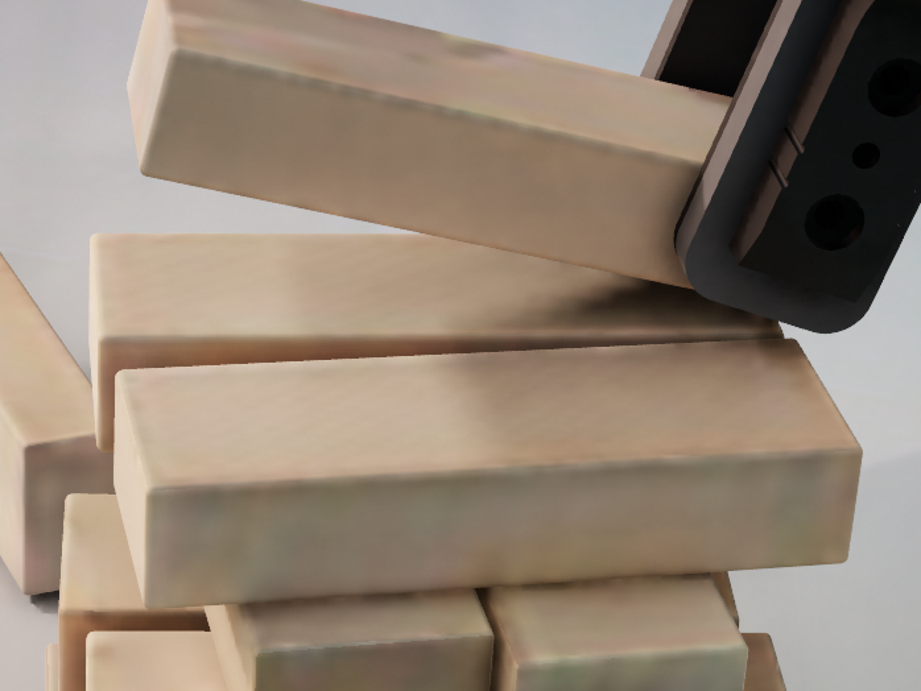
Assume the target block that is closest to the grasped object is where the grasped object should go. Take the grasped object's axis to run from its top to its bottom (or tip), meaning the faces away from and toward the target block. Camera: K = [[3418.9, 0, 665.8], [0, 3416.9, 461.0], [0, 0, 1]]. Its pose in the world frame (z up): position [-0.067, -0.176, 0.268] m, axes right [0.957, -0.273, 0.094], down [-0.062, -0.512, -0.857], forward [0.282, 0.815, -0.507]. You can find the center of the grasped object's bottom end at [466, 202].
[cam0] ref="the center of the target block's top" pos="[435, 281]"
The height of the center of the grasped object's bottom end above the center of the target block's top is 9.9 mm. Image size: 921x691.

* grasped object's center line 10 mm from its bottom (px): [492, 119]
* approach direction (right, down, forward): [-0.09, 0.86, 0.51]
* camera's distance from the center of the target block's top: 38.2 cm
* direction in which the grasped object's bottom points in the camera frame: [-0.30, 0.87, 0.40]
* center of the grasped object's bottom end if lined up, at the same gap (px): [440, 202]
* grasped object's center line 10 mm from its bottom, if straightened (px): [472, 119]
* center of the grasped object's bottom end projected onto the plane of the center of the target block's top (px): [461, 281]
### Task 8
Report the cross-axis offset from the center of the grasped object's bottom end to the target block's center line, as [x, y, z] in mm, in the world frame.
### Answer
[-2.9, 0.2, 0.0]
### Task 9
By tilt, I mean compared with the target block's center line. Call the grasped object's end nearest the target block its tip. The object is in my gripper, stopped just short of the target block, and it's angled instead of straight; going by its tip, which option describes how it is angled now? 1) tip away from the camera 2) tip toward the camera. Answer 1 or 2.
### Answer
2
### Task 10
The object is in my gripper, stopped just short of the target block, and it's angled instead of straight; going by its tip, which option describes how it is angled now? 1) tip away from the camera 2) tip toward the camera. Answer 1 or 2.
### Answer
2
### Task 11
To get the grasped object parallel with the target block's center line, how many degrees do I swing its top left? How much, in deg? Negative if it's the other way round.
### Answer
12
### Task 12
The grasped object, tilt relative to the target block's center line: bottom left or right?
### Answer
left
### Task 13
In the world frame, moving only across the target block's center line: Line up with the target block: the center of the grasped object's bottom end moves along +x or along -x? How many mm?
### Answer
-x, 3 mm
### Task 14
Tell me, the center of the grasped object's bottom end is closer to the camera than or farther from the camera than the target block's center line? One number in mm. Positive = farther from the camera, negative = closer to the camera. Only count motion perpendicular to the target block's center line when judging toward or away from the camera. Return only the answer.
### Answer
1
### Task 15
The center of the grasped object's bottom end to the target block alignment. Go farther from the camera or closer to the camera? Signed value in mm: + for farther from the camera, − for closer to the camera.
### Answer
-1
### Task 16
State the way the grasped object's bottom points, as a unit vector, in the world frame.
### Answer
[-0.22, -0.03, -0.97]
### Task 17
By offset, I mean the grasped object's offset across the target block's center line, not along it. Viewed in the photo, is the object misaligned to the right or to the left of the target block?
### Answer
Right
